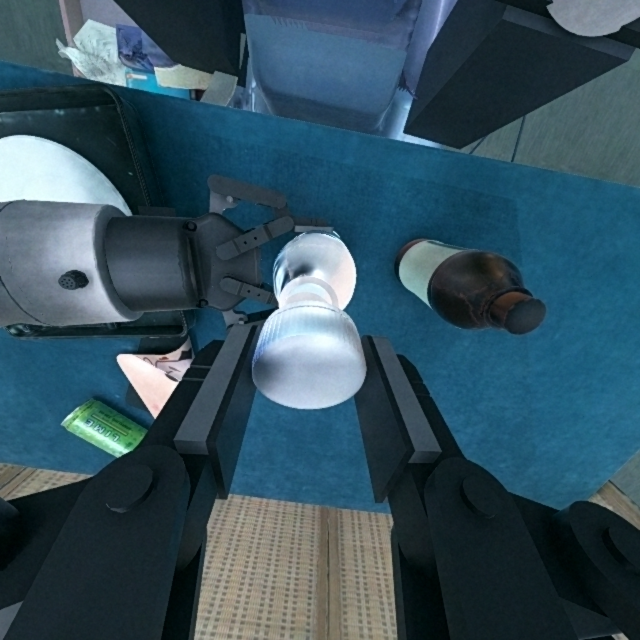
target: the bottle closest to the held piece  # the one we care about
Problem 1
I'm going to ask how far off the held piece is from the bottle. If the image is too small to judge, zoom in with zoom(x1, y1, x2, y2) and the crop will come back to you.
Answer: zoom(210, 230, 400, 420)
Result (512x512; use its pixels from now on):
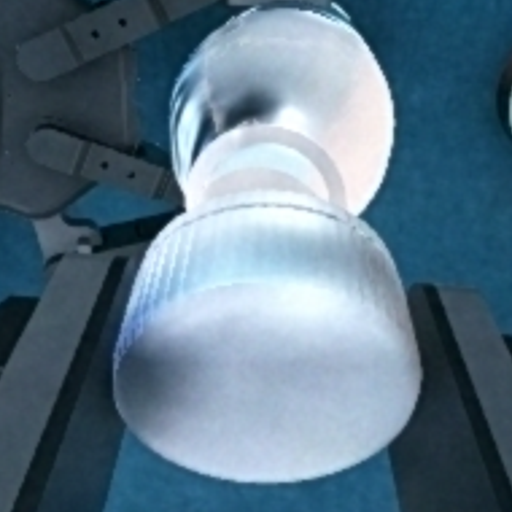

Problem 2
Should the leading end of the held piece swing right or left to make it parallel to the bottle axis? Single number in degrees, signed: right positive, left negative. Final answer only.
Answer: 5

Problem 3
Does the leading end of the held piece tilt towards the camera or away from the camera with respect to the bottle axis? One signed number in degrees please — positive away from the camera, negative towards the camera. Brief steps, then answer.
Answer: Leading end at (269, 294)
10 mm back along its center line: (268, 354)
If it were straight, that would be at (263, 336)
The difference has a component of 19.5 px away from the camera
At about 7.56 px/mm, that's 19.5 / 7.56 = 2.6 mm
Its rear end leans asin(2.6 / 10) = 15° that way, so its leading end points towards the camera
Answer: -15

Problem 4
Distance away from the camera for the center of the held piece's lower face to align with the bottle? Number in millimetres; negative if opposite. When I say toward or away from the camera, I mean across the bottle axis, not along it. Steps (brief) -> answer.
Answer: Leading end at (269, 294), bottle at (258, 236)
Gap along the axis ≈ 31.1 mm
Pushed straight on, it lands at (281, 208)
Its miss has a component of 31.6 px towards the camera
Scale that way ≈ 5.36 px/mm
Offset = 31.6 / 5.36 = 5.9 mm
Answer: 5.9
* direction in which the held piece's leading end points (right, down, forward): [-0.02, -0.63, 0.78]
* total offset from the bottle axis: 6.6 mm
